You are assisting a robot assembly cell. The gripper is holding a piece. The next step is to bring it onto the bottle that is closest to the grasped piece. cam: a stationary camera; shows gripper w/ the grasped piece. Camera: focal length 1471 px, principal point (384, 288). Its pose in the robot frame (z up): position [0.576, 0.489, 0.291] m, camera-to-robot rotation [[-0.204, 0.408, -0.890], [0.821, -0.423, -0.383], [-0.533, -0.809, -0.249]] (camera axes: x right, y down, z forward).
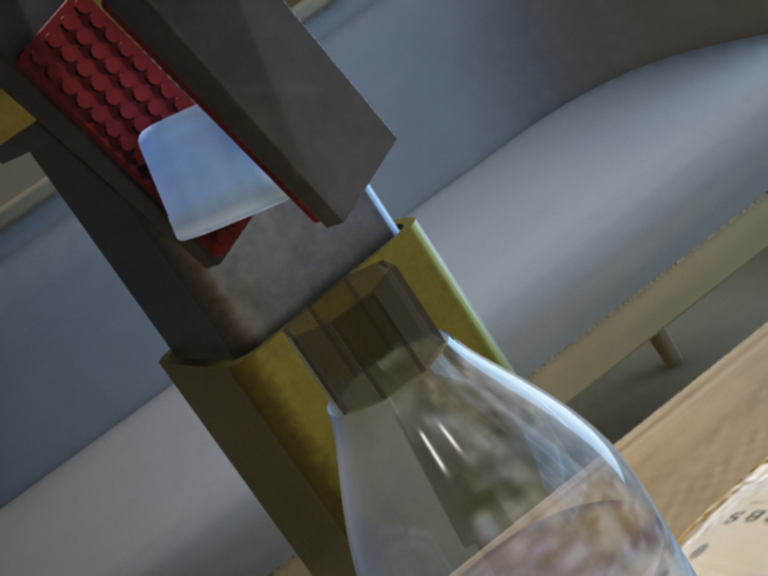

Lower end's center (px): (255, 211)
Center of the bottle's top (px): (338, 298)
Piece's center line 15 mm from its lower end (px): (225, 139)
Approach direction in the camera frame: [0.53, 0.81, 0.25]
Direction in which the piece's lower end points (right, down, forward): [0.38, 0.92, 0.11]
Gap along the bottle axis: 23.1 mm
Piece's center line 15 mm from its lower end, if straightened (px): (212, 147)
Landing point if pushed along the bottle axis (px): (320, 308)

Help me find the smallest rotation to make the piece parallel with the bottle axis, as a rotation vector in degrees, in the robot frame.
[7, 12, 0]

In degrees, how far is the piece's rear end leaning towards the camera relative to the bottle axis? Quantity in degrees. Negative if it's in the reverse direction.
-8

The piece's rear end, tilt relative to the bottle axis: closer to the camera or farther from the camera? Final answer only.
Farther

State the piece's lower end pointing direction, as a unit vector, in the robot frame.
[0.20, -0.11, -0.97]

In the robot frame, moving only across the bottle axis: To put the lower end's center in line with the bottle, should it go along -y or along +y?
+y

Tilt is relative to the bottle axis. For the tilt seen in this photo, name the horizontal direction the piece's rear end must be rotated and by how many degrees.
Left, 11°
